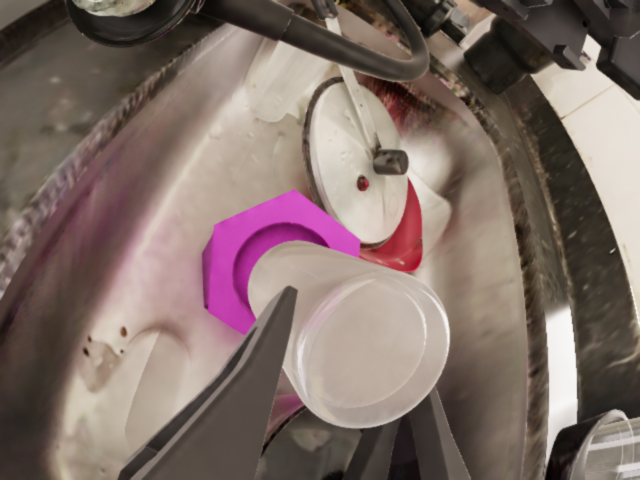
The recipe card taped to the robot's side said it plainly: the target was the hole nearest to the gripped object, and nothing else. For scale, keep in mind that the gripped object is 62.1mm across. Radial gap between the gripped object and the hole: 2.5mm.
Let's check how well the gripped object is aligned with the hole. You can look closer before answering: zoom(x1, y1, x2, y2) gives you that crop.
zoom(170, 110, 480, 420)
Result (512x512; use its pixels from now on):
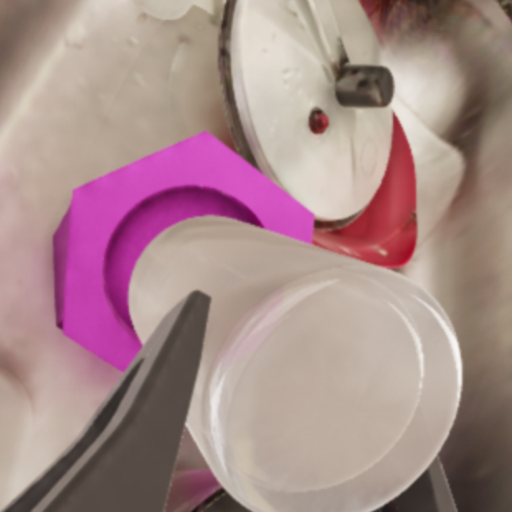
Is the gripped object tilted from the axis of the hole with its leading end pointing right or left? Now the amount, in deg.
0 degrees
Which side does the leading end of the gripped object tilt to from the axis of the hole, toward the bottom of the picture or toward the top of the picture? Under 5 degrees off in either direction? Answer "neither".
neither
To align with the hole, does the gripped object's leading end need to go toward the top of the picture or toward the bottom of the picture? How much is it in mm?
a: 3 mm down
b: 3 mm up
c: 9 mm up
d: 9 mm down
c
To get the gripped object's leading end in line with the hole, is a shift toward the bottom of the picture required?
No
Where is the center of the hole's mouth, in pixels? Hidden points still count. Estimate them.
(191, 274)
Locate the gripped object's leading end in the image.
(209, 296)
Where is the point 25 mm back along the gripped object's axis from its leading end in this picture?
(223, 312)
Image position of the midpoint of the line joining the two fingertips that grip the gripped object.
(301, 360)
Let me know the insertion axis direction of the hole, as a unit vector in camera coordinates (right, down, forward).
[-0.25, -0.06, 0.97]
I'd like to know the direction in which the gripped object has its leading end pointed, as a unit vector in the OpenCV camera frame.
[-0.25, -0.05, 0.97]
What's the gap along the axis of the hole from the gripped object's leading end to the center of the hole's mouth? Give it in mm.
Can't tell exactly when looking along the axis: probably 0 to 10 mm. A look from the side would settle it.
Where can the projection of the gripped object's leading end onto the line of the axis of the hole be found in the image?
(191, 275)
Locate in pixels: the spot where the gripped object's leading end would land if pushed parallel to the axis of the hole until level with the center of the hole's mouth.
(208, 295)
